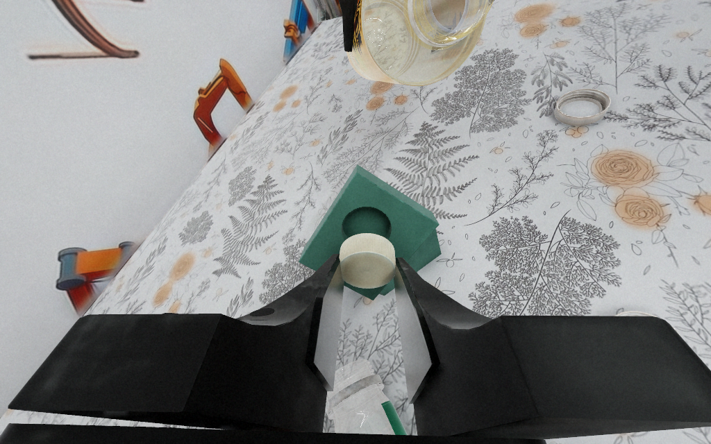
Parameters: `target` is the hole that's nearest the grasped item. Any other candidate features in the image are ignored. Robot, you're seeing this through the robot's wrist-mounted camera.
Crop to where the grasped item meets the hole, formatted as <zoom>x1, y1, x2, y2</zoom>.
<zoom>300, 180, 410, 290</zoom>
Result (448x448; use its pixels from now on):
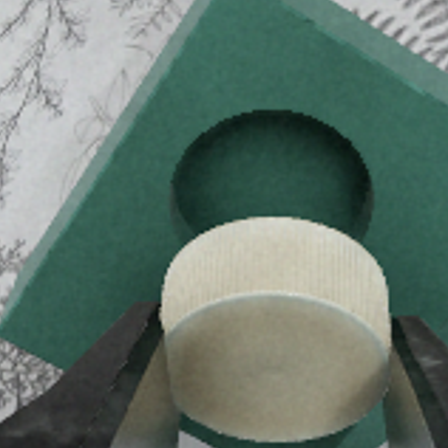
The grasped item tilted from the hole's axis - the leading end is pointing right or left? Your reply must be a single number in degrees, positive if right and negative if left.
2
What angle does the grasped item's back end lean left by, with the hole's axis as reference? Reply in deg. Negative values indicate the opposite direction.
2
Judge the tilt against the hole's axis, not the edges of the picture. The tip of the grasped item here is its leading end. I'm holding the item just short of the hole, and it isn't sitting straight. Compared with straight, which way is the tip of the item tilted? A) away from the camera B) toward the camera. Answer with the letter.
B
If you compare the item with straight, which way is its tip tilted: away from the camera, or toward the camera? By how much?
Toward the camera, 15 degrees
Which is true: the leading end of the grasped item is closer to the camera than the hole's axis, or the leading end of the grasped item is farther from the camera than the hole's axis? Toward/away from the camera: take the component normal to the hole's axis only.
Farther
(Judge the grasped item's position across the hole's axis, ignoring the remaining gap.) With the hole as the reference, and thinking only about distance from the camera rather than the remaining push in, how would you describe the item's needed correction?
Closer to the camera
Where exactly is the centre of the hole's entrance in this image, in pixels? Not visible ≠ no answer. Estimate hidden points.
[270, 204]
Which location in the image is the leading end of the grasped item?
[274, 297]
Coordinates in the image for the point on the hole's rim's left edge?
[168, 206]
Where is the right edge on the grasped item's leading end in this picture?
[387, 298]
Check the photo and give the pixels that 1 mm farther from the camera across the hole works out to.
5.8
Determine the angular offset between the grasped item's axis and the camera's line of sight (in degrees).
47
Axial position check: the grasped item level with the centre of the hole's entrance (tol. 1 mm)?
No
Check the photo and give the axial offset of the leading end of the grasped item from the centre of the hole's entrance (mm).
20
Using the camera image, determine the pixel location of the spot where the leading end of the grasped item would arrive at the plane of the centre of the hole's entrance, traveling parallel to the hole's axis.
[272, 227]
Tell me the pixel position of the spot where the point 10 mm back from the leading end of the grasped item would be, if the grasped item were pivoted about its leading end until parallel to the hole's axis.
[276, 339]
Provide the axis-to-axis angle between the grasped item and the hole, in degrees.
15
